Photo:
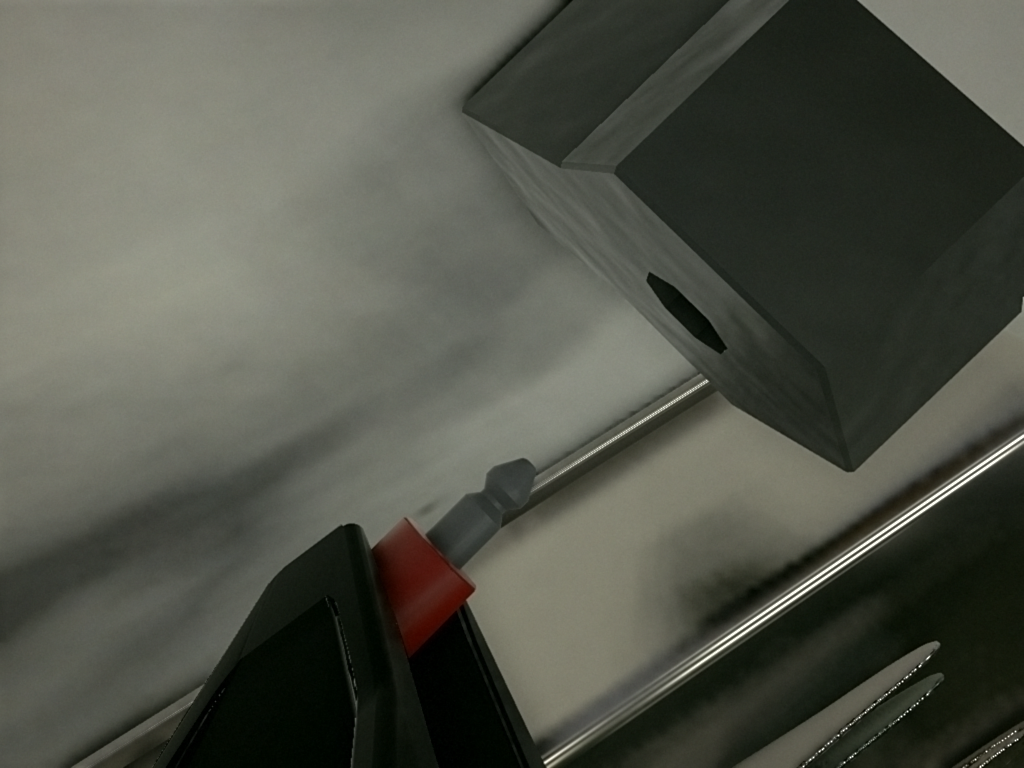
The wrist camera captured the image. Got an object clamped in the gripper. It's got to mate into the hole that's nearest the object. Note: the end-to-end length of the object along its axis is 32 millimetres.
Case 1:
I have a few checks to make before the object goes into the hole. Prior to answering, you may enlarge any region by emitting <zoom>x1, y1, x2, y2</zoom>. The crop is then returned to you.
<zoom>270, 278, 760, 768</zoom>
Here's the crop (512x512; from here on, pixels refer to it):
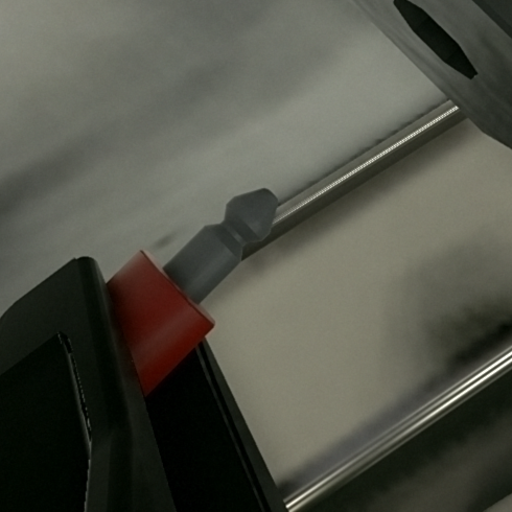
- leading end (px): [272, 193]
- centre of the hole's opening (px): [434, 37]
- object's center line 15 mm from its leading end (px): [180, 285]
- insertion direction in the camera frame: [0.72, -0.69, 0.00]
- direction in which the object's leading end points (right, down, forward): [0.71, -0.69, 0.14]
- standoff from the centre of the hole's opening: 25.6 mm
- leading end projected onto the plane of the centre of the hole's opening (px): [430, 42]
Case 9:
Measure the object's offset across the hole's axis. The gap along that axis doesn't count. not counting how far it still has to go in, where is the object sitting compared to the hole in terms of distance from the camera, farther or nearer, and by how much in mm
farther, 3.8 mm
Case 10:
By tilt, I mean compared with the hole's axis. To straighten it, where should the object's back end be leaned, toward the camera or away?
It should be leaned away from the camera.
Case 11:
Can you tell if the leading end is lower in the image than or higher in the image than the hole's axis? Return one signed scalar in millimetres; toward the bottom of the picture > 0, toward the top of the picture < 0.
0.1
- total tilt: 8°
